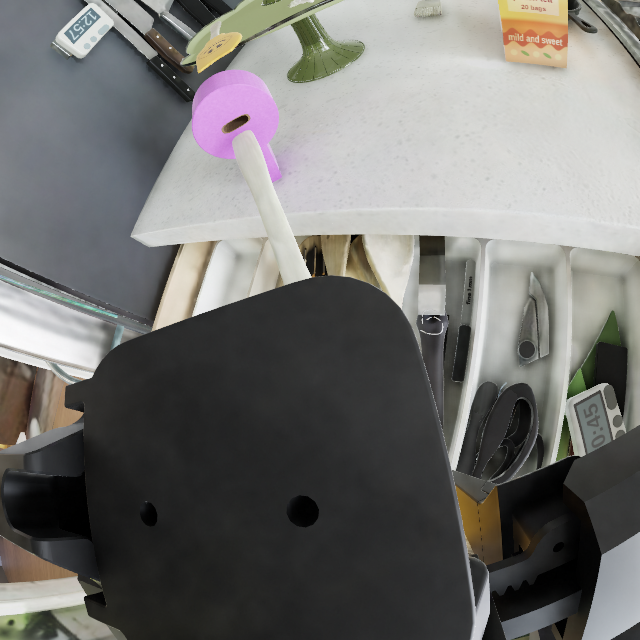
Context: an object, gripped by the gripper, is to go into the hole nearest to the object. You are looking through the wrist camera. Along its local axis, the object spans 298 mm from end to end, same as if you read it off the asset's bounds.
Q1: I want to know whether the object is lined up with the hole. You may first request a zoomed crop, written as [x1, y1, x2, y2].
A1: [190, 100, 290, 200]
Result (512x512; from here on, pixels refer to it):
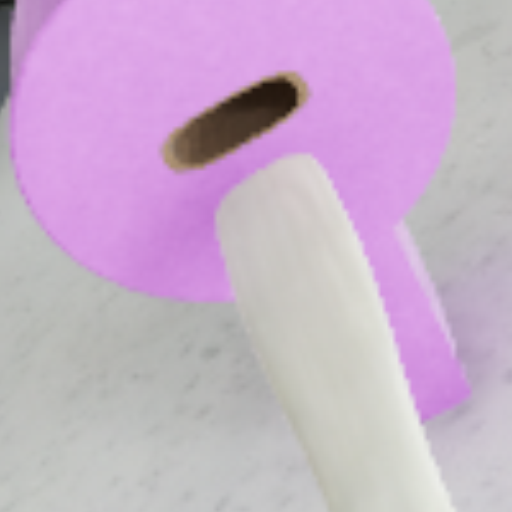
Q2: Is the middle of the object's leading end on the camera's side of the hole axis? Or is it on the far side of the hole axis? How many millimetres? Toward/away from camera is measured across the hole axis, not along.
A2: 3.8 mm to the far side
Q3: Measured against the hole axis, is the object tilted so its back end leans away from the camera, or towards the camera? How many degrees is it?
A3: 5 degrees away
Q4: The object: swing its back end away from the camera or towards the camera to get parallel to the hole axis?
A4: Towards
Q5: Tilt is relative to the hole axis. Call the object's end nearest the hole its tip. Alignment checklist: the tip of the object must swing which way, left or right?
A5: right
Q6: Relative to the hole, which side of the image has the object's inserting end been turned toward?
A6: Left
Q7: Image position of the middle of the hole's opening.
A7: (234,122)
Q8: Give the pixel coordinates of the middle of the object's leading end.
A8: (262,178)
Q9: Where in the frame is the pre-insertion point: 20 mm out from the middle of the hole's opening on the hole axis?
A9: (246,176)
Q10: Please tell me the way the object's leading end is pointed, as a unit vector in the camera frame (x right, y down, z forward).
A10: [-0.34, -0.87, 0.35]
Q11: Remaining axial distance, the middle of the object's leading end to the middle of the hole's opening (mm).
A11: 15.1 mm
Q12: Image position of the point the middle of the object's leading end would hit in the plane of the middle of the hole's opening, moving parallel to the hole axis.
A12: (252,137)
